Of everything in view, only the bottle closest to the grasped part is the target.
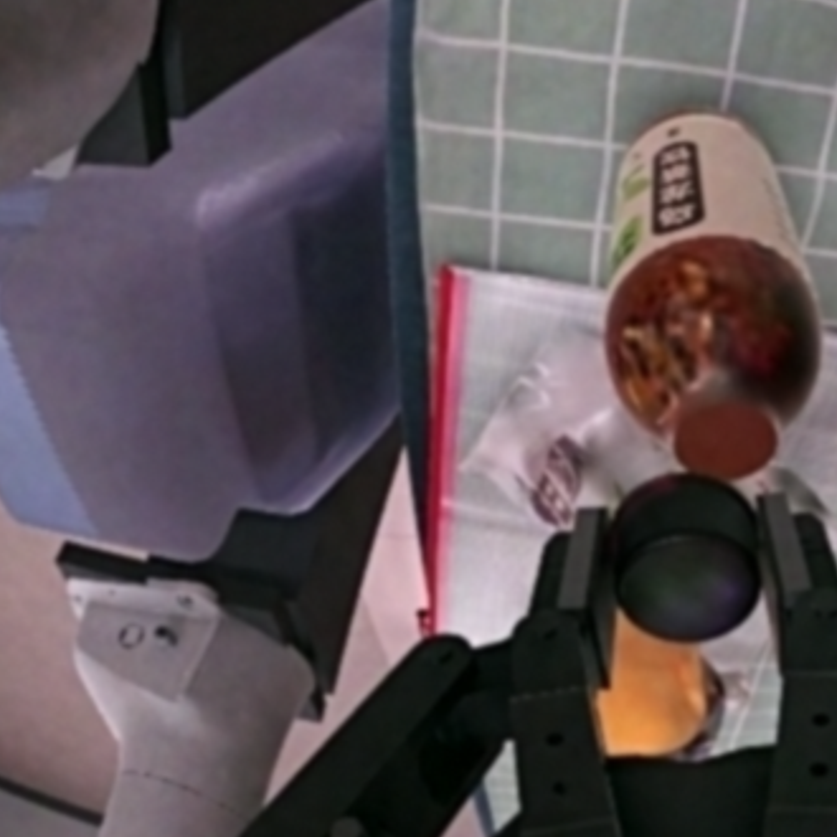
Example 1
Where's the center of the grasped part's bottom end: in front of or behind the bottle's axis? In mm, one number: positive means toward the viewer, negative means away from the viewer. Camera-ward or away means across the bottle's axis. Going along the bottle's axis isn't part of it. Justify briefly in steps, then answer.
Leading end at x=684, y=534, bottle at x=725, y=444
Gap along the axis ≈ 27.2 mm
Pushed straight on, it lands at x=679, y=453
Its miss has a component of 4.6 px away from the viewer
Scale that way ≈ 2.94 px/mm
Offset = 4.6 / 2.94 = 1.6 mm
Final answer: -1.6

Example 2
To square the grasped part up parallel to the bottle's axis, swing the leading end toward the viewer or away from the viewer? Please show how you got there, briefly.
Leading end at x=684, y=534
20 mm back along its center line: x=688, y=590
If it were straight, that would be at x=689, y=606
The difference has a component of 13.4 px toward the viewer
At about 2.86 px/mm, that's 13.4 / 2.86 = 4.7 mm
Its back end leans asin(4.7 / 20) = 14° that way, so its leading end points away from the viewer
Final answer: Toward

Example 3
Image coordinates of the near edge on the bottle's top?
x=723, y=403

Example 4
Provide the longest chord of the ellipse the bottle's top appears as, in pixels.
106

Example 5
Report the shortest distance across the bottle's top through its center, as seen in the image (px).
78
